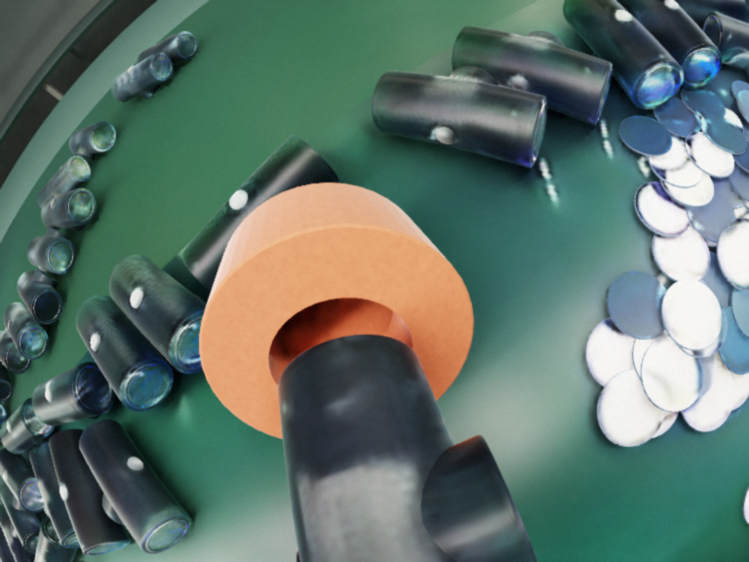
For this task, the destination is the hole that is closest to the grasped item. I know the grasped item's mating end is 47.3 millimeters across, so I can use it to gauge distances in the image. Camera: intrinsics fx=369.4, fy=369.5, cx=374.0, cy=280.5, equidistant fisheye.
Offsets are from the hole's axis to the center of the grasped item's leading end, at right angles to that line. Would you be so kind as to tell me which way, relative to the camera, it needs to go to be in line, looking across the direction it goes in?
Away from the camera

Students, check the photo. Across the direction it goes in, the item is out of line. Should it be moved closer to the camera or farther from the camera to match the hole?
Farther

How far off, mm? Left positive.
-1 mm

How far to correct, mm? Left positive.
1 mm

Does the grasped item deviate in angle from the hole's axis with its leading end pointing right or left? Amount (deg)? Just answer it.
Left, 0.2°

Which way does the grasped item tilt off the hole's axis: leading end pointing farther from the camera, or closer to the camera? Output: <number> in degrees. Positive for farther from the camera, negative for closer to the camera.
-10.5

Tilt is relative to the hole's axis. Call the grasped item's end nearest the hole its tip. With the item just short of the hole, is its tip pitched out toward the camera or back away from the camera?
Out toward the camera

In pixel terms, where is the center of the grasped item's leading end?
(349, 380)

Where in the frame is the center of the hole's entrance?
(342, 360)

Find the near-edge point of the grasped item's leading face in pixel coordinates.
(339, 333)

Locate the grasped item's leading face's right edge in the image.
(418, 363)

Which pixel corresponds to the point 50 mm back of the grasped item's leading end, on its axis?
(388, 528)

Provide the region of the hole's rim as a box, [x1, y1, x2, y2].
[268, 297, 412, 409]

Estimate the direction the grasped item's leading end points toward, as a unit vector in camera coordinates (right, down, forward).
[-0.23, -0.62, 0.75]

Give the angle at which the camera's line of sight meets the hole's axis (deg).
41.6°

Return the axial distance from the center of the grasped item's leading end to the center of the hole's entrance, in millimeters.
13 mm

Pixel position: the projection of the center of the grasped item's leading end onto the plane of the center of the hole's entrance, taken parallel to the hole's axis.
(343, 354)
